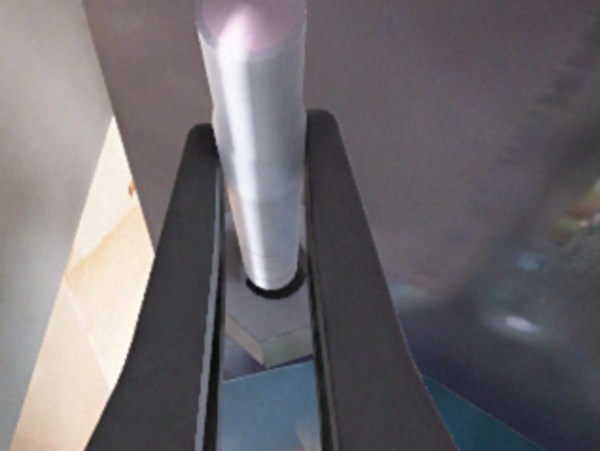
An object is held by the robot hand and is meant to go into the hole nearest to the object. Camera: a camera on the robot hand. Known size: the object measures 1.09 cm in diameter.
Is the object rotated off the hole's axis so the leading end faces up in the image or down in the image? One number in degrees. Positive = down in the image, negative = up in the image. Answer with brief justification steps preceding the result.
Leading end at (270, 263)
50 mm back along its center line: (266, 213)
If it were straight, that would be at (258, 186)
The difference has a component of 27.1 px down in the image
At about 5.89 px/mm, that's 27.1 / 5.89 = 4.6 mm
Its tail end leans asin(4.6 / 50) = 5° that way, so its leading end points up in the image
So: -5
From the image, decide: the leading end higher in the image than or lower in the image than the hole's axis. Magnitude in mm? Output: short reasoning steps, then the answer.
Leading end at (270, 263), hole at (273, 265)
Gap along the axis ≈ 2.2 mm
Pushed straight in, it lands at (271, 265)
Its miss has a component of 0.5 px down in the image
Scale that way ≈ 4.77 px/mm
Offset = 0.5 / 4.77 = 0.1 mm
So: Lower, 0.1 mm
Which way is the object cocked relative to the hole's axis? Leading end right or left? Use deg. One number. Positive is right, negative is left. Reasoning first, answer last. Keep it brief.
Leading end at (270, 263)
50 mm back along its center line: (266, 213)
If it were straight, that would be at (258, 186)
The difference has a component of 7.1 px right
At about 6.12 px/mm, that's 7.1 / 6.12 = 1.2 mm
Its tail end leans asin(1.2 / 50) = 1° that way, so its leading end points left
So: -1
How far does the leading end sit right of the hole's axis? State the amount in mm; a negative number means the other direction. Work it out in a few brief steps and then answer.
Leading end at (270, 263), hole at (273, 265)
Gap along the axis ≈ 2.2 mm
Pushed straight in, it lands at (271, 265)
Its miss has a component of 2.7 px left
Scale that way ≈ 4.82 px/mm
Offset = 2.7 / 4.82 = 0.6 mm
So: -0.6
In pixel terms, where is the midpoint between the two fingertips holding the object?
(261, 132)
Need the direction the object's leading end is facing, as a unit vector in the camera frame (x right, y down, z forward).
[0.12, 0.36, 0.92]
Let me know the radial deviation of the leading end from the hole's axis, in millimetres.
0.6 mm
